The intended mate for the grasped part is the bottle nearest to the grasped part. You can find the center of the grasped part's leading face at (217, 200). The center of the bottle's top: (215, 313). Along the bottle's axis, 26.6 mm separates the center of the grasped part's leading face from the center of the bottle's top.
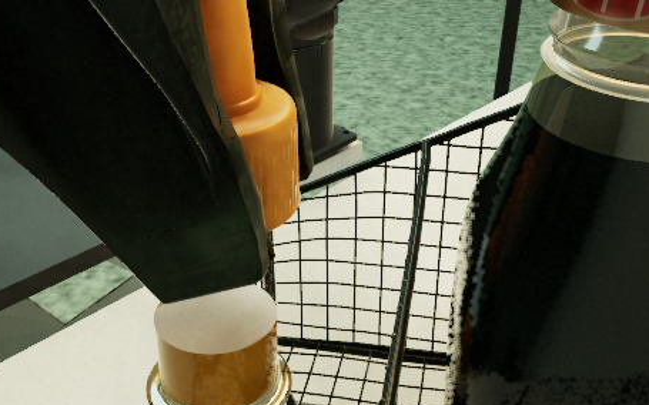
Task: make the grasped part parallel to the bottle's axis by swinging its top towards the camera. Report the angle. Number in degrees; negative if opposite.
1
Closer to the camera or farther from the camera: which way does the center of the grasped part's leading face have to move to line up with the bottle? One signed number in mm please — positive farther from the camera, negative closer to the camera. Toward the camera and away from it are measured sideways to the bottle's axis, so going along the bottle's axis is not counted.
-0.5
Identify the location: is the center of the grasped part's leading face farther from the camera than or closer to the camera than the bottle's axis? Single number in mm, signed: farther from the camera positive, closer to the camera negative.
0.5
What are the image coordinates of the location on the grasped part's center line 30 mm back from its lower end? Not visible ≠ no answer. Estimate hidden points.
(208, 47)
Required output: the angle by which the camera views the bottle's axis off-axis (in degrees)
52°
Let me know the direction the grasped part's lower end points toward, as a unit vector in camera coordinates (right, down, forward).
[0.00, 0.85, 0.52]
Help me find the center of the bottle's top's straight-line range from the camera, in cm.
17.0 cm
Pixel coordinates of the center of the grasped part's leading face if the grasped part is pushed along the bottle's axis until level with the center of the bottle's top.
(223, 311)
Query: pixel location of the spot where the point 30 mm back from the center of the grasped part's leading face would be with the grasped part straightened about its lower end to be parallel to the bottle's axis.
(207, 48)
